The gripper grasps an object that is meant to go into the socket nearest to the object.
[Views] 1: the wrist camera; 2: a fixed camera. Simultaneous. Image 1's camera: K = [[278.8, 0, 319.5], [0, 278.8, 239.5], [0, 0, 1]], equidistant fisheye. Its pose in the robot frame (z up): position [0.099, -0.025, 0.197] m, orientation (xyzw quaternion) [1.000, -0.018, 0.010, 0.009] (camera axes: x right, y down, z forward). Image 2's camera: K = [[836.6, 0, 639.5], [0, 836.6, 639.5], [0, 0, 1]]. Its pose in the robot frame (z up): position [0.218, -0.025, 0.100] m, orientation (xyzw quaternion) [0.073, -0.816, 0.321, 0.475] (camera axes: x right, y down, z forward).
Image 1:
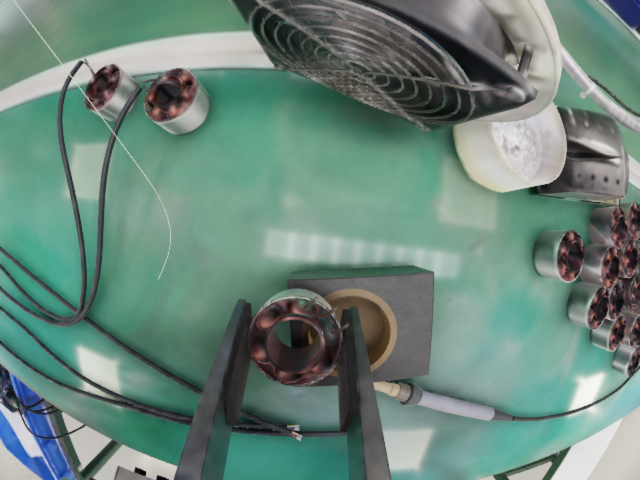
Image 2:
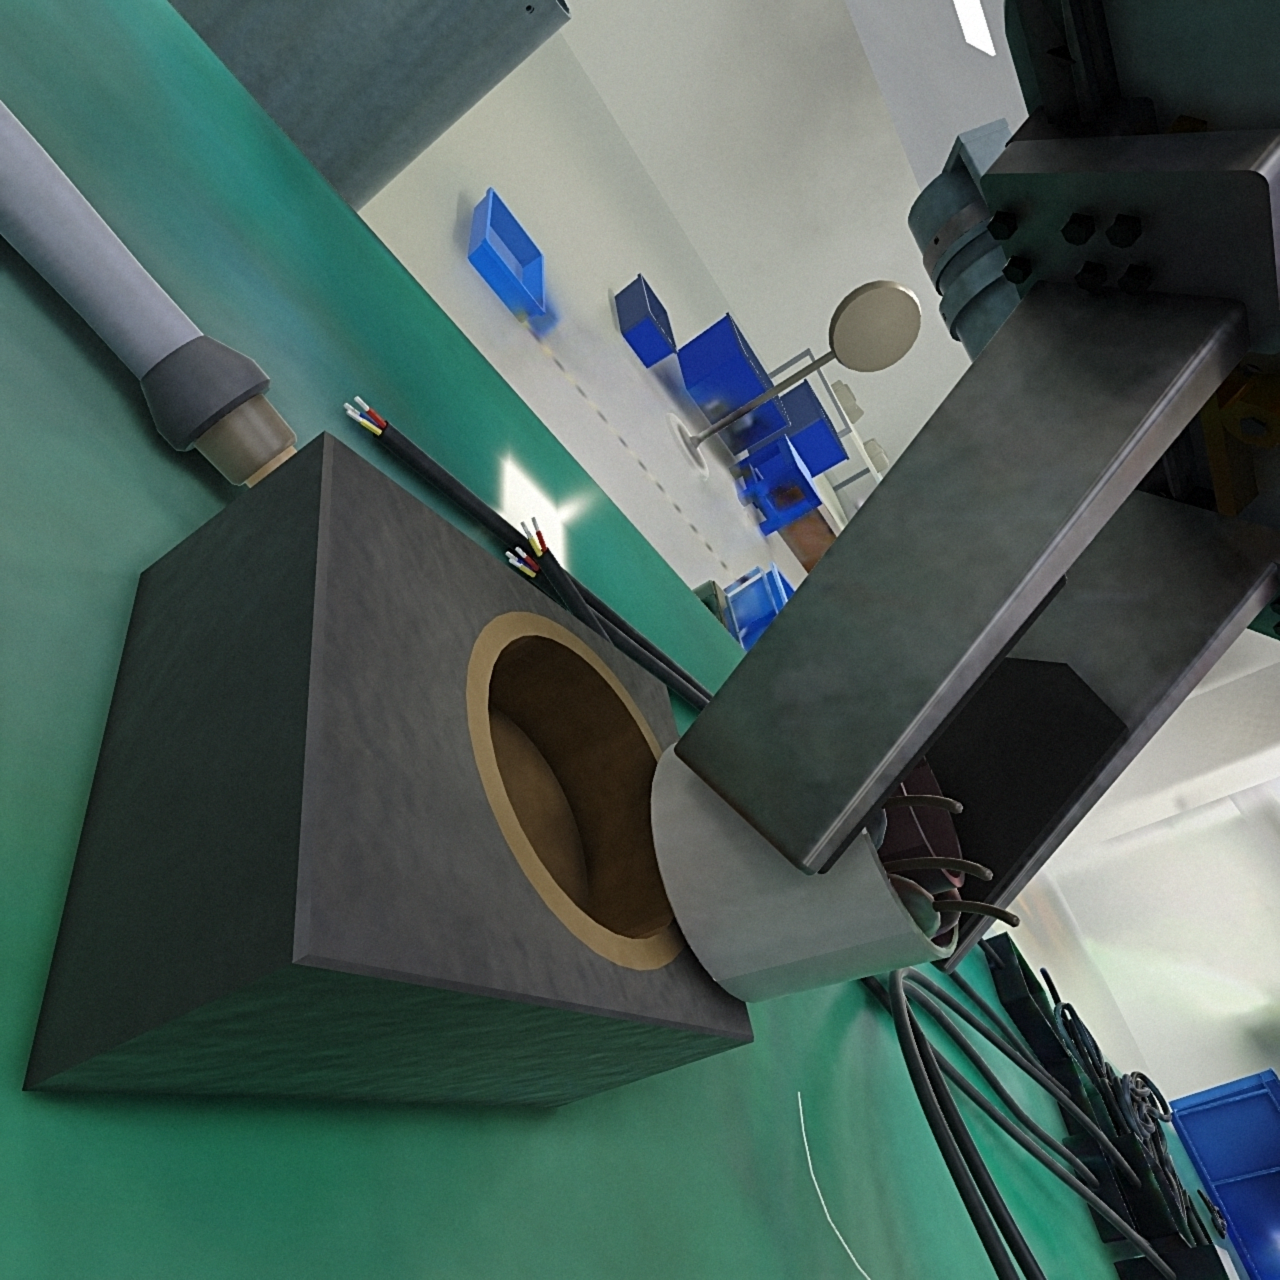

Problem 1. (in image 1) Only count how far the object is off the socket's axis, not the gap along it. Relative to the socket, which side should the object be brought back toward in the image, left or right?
Right
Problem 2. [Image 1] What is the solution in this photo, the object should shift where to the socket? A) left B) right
B
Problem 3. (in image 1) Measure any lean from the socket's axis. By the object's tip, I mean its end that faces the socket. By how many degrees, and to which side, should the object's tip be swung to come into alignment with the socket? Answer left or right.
1.9 degrees, right
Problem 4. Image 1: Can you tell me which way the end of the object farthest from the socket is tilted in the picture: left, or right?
Right
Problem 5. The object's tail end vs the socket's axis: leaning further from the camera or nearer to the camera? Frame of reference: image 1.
Nearer
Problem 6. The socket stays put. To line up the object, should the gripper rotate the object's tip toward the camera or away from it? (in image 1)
Rotate the tip 5.2° toward the camera.
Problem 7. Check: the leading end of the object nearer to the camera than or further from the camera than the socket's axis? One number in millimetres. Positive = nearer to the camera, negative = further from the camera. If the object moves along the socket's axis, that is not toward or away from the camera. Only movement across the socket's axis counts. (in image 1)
10.2
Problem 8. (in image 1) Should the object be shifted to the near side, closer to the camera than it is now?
No
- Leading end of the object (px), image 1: (297, 327)
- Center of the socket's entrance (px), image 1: (350, 335)
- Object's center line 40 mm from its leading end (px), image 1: (294, 348)
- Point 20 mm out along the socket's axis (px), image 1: (354, 349)
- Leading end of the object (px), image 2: (722, 865)
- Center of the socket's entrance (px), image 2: (595, 777)
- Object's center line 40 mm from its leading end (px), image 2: (945, 792)
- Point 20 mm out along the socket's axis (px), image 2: (705, 723)
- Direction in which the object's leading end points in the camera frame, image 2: [-0.82, 0.39, 0.42]
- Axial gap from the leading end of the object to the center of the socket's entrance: 3.7 mm
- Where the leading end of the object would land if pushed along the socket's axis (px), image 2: (703, 872)
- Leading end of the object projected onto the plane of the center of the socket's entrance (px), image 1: (297, 325)
